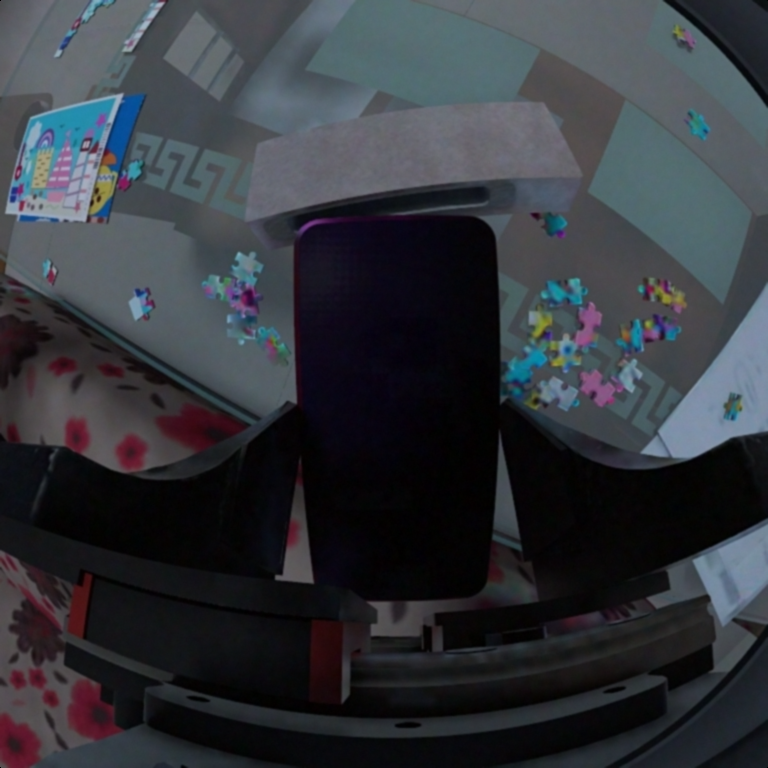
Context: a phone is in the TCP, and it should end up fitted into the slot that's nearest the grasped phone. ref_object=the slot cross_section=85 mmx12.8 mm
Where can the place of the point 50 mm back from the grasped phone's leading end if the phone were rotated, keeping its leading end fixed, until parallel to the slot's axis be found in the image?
[407, 329]

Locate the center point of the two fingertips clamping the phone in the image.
[398, 398]

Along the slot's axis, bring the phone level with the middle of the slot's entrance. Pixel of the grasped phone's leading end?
[393, 208]

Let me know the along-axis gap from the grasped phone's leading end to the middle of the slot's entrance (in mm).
4.2 mm

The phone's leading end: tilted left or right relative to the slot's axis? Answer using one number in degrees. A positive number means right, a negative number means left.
5

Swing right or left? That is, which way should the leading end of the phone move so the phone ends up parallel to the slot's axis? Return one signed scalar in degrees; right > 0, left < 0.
-5

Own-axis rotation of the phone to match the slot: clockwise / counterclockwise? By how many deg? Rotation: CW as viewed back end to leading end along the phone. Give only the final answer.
counterclockwise, 7°

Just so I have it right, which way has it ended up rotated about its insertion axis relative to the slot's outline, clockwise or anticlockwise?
Clockwise

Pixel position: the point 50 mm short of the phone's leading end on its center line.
[397, 338]

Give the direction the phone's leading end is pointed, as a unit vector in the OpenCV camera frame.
[-0.02, -0.99, -0.10]

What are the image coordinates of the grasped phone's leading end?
[394, 216]

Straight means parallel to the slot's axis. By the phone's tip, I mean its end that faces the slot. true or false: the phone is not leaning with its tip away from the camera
true

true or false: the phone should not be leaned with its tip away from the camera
false

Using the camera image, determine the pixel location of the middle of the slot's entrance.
[387, 207]
